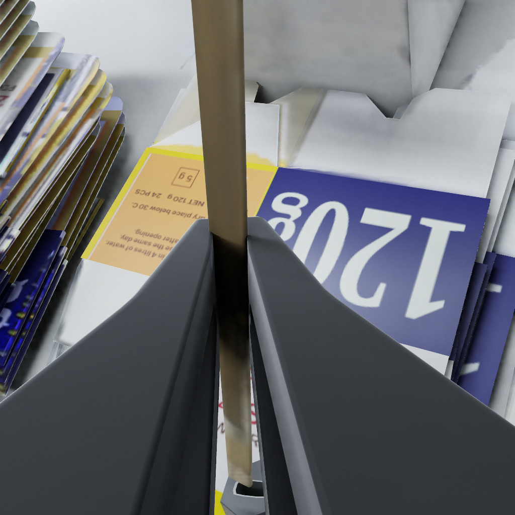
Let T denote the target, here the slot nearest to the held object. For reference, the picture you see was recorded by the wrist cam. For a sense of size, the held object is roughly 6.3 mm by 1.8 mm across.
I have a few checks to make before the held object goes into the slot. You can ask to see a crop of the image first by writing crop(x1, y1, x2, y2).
crop(150, 375, 290, 515)
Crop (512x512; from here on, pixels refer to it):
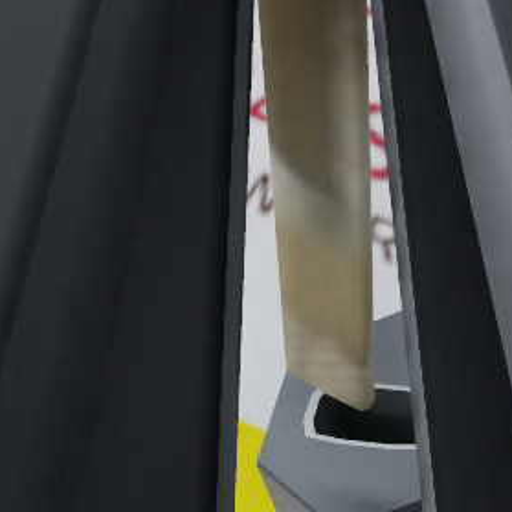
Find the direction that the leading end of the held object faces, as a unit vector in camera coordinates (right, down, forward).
[0.00, 0.75, 0.66]
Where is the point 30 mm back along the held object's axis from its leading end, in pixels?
(316, 113)
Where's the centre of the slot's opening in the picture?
(373, 414)
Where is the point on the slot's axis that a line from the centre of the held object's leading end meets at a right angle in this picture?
(331, 300)
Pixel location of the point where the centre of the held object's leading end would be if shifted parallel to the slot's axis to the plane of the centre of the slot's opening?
(373, 494)
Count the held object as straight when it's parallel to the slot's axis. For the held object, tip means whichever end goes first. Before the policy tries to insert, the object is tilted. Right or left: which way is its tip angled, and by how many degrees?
Left, 9 degrees
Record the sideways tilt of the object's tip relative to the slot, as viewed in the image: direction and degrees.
Left, 9°
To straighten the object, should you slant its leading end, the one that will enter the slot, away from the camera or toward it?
toward
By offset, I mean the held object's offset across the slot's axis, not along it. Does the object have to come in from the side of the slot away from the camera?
No
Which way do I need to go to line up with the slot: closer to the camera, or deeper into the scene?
Deeper into the scene.
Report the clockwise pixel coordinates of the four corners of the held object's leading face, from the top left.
(295, 346), (379, 391), (365, 415), (281, 369)
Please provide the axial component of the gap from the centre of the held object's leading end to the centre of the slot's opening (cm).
1.3 cm
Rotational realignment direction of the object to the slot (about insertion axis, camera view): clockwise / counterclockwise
counterclockwise
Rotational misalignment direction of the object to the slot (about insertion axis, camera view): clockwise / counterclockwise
clockwise
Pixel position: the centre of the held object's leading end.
(330, 380)
